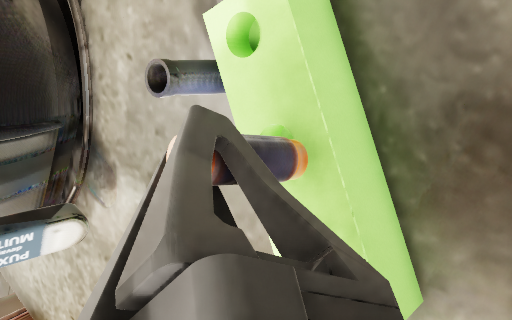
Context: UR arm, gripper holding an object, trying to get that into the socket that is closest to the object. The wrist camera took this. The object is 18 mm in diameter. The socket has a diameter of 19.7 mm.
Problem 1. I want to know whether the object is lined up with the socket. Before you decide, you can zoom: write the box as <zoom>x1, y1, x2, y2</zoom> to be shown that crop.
<zoom>200, 40, 430, 270</zoom>
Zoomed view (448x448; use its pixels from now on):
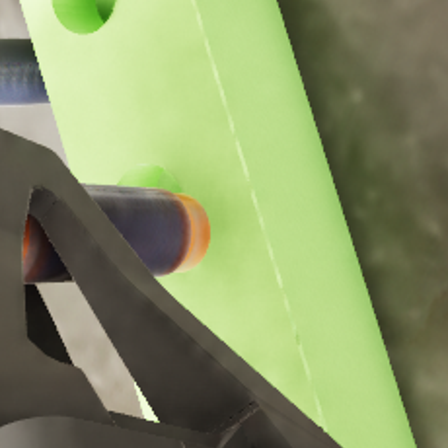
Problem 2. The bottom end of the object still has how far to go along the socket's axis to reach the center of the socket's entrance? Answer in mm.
8.3 mm
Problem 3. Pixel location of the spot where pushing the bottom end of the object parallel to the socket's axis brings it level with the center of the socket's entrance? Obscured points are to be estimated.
(201, 227)
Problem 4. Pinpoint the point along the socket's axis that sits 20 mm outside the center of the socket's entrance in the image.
(91, 219)
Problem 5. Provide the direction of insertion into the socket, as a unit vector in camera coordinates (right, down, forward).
[0.62, -0.15, 0.77]
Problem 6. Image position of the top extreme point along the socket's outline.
(138, 164)
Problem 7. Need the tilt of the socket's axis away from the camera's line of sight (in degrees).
37 degrees
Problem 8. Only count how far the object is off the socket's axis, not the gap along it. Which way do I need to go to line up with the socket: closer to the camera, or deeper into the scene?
Deeper into the scene.
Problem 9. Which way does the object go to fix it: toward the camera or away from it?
Away from the camera, 12.5 mm.
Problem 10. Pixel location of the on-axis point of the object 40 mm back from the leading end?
(41, 232)
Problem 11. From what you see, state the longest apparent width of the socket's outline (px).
89 px
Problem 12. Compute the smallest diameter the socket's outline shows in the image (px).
71 px
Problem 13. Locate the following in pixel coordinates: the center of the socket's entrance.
(148, 207)
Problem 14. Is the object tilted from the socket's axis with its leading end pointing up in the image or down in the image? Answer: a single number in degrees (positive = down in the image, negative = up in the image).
9
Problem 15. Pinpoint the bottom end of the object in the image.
(179, 232)
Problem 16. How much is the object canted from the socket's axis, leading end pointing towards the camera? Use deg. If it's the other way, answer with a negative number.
1
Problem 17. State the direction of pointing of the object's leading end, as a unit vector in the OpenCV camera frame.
[0.66, 0.00, 0.75]
